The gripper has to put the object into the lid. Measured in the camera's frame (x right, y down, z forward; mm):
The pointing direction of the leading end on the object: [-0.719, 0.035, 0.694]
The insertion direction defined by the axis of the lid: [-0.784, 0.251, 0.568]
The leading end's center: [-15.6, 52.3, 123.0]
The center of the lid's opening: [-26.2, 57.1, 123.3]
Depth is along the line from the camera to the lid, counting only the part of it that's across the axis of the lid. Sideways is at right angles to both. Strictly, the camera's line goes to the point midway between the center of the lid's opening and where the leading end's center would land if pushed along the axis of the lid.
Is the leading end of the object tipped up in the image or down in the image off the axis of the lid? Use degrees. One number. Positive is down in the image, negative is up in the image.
-14.4
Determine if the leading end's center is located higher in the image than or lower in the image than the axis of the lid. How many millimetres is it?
Higher, 4 mm
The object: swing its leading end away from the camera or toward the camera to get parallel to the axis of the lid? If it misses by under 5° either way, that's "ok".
ok
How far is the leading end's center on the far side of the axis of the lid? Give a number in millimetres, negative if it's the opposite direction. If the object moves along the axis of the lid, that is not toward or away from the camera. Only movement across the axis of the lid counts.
5
